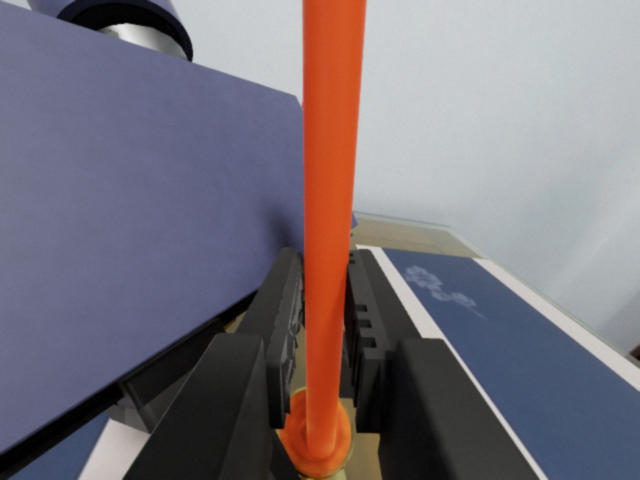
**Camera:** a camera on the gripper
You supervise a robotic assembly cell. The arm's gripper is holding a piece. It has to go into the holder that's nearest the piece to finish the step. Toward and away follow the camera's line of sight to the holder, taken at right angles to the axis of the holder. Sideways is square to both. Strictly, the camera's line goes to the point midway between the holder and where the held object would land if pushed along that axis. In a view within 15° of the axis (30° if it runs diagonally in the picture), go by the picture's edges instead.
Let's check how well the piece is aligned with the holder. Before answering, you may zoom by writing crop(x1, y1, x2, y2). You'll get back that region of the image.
crop(240, 330, 390, 480)
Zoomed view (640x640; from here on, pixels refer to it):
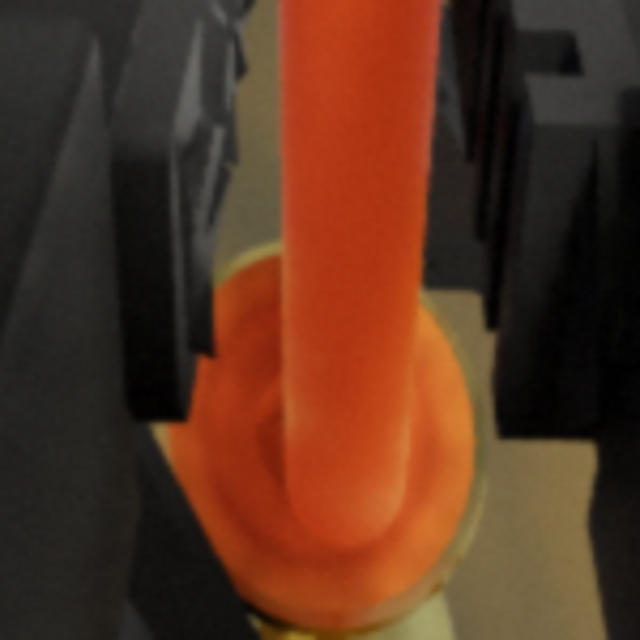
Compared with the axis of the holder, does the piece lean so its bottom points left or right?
right
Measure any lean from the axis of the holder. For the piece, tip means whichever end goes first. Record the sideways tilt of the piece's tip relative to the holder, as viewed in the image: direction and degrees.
Right, 11°
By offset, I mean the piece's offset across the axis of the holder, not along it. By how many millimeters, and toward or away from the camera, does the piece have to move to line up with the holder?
5.0 mm away from the camera.
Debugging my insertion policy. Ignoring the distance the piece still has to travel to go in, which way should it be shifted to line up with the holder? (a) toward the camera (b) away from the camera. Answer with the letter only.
b
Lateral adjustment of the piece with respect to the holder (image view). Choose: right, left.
Left
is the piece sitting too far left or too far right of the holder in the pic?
too far right
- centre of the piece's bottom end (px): (345, 478)
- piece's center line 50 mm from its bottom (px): (355, 127)
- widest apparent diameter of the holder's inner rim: 349 px
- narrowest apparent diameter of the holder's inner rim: 290 px
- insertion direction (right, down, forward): [-0.21, 0.87, 0.45]
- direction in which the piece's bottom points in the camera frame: [-0.01, 0.90, 0.44]
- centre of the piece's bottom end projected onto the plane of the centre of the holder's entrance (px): (343, 483)
